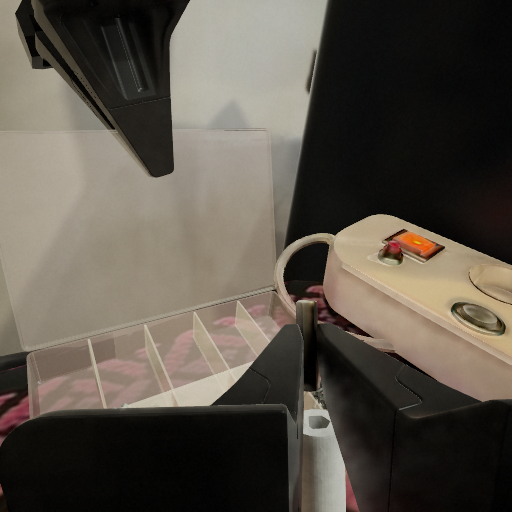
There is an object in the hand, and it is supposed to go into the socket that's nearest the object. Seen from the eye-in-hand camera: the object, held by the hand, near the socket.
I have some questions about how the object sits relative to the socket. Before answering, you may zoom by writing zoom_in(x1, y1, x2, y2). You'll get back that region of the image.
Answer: zoom_in(210, 270, 440, 500)
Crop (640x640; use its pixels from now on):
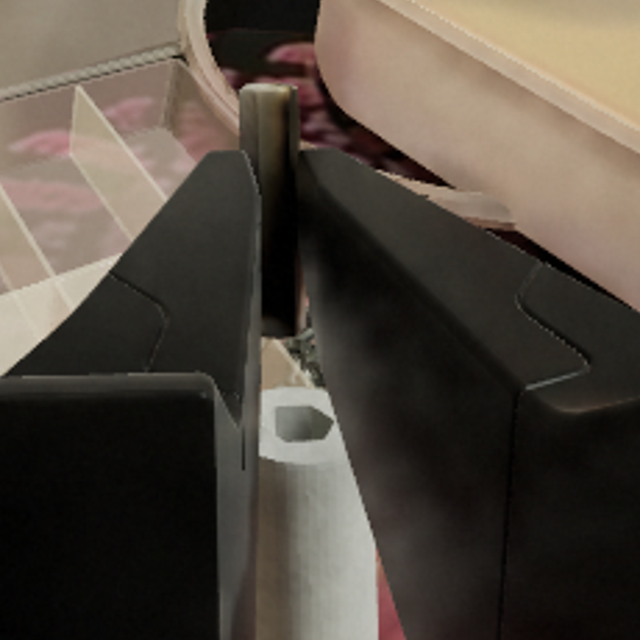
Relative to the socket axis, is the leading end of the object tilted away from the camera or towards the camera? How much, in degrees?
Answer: Towards, 5°
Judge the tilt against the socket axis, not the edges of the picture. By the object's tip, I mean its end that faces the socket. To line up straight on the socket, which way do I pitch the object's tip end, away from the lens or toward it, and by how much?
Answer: Away from the lens, 5°
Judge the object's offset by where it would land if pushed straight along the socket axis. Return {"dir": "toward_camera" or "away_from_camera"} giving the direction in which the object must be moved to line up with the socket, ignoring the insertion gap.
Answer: {"dir": "away_from_camera"}
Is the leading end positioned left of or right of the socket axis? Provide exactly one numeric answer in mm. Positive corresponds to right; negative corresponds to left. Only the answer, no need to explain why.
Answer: -2.0
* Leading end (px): (276, 330)
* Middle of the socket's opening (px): (298, 422)
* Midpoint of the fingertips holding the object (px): (263, 198)
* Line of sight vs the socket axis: 61°
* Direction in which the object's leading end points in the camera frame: [0.04, 1.00, 0.00]
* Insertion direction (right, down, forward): [0.04, 1.00, 0.09]
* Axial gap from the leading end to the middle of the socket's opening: 11.2 mm
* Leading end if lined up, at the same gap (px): (295, 323)
